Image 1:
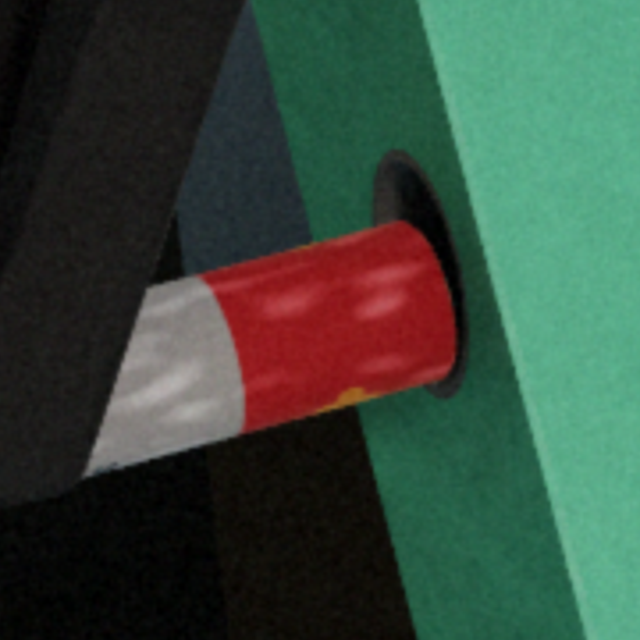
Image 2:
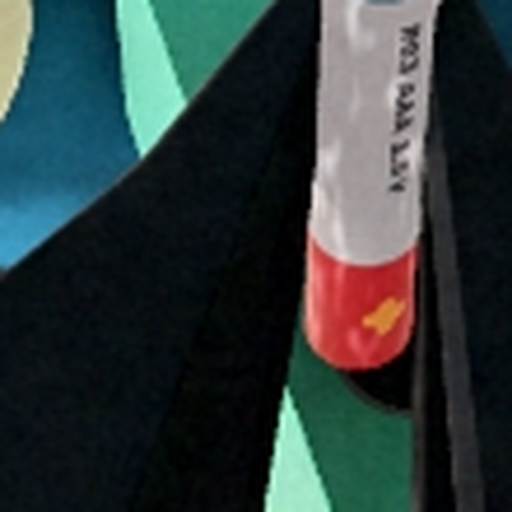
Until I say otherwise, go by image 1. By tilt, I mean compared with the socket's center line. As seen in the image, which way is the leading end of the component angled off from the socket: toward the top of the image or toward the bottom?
top
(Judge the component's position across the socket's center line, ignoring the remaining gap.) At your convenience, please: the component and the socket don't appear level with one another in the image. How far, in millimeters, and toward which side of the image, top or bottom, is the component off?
Toward the bottom, 1.5 mm
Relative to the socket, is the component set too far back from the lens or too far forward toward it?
Too far forward toward the lens, 5.2 mm.
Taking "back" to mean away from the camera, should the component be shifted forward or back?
back
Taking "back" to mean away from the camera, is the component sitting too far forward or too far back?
too far forward
